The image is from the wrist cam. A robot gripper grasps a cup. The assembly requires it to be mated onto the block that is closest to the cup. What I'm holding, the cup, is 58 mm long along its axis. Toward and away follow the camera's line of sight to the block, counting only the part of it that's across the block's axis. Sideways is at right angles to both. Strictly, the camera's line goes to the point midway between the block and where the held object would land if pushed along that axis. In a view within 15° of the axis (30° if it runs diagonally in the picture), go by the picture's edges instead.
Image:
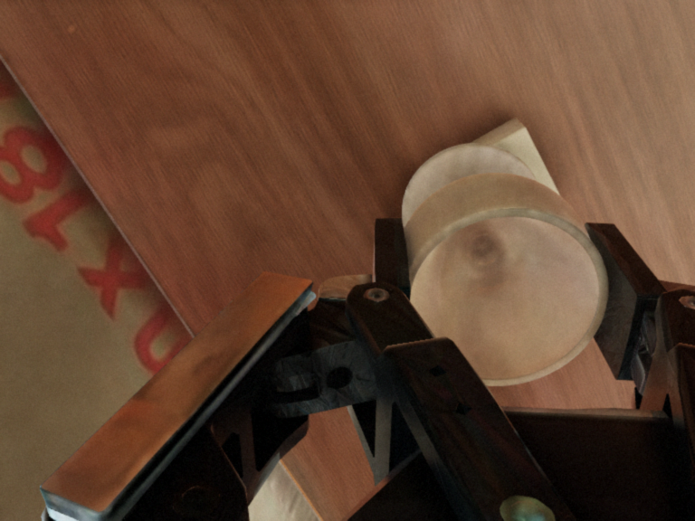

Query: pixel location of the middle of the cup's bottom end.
(470, 208)
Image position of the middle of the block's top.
(502, 191)
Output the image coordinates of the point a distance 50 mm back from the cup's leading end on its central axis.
(498, 287)
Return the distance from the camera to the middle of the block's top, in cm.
20.6 cm
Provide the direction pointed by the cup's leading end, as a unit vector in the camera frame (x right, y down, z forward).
[0.04, -0.45, 0.89]
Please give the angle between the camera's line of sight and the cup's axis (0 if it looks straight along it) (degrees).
23 deg
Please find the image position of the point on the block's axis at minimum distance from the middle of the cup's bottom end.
(505, 195)
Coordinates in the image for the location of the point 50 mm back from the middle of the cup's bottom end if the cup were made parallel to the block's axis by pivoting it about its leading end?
(500, 278)
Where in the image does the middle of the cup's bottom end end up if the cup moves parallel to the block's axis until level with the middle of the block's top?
(468, 204)
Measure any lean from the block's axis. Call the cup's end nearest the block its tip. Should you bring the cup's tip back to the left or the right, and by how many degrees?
The left, 2°
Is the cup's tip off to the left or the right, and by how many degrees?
The right, 2°
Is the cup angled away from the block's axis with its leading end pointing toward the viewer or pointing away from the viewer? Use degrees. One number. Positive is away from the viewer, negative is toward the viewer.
-2
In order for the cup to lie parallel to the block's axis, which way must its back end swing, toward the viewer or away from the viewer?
toward
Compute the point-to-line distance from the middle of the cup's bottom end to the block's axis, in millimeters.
11 mm
